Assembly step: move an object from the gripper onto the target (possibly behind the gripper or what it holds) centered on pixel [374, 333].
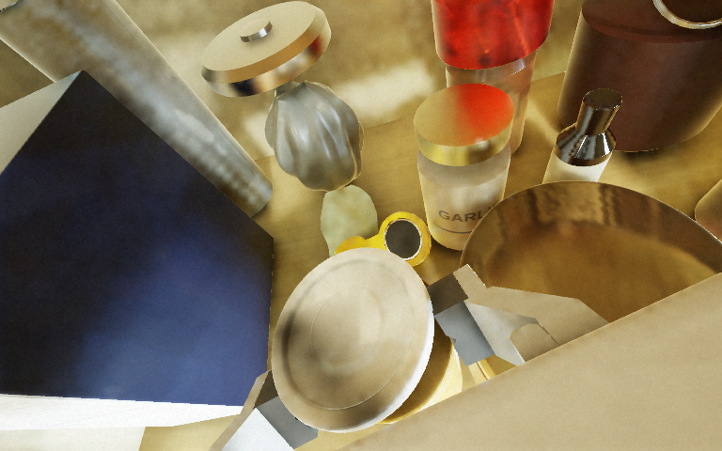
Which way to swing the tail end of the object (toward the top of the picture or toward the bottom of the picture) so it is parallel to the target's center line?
Down
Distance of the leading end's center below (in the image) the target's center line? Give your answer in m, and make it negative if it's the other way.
+0.0014
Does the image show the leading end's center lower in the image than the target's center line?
Yes
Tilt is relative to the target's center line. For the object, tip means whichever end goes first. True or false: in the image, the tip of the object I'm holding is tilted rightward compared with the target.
True
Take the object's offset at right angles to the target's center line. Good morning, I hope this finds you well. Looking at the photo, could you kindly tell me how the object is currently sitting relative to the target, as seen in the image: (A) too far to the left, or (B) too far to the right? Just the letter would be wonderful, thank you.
A
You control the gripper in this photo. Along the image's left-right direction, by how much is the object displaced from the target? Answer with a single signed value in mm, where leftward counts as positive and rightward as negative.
+3.5 mm
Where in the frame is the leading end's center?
(349, 328)
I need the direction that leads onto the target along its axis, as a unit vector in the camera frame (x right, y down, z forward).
[0.30, 0.52, 0.80]
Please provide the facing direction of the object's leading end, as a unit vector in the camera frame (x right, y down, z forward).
[0.47, 0.58, 0.67]
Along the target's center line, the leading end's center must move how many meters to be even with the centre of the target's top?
0.0138 m
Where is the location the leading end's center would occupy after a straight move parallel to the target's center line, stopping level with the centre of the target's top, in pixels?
(363, 339)
